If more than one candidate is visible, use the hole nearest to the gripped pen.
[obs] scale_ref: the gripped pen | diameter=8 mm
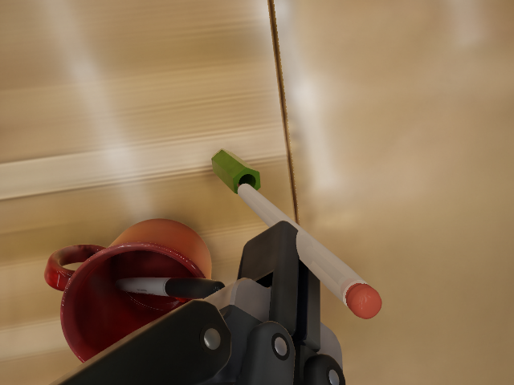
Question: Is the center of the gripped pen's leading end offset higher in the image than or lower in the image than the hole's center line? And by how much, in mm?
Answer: Higher, 1.0 mm
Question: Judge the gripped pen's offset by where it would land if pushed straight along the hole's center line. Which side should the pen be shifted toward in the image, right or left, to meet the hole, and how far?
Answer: Right, 6.9 mm
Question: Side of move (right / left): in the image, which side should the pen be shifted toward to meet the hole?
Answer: Right
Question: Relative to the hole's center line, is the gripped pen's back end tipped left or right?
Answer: Left
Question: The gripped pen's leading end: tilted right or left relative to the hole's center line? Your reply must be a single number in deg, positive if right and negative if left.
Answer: 5
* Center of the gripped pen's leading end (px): (237, 184)
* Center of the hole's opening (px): (247, 182)
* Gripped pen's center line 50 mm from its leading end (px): (266, 210)
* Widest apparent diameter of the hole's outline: 18 px
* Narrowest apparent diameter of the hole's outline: 16 px
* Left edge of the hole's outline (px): (238, 183)
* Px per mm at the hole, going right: 1.6
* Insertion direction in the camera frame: [-0.39, -0.33, 0.86]
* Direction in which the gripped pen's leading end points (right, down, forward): [-0.29, -0.25, 0.92]
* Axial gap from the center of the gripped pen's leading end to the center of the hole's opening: 2.6 mm
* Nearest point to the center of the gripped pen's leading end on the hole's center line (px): (249, 184)
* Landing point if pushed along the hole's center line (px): (236, 182)
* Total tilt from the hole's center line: 8°
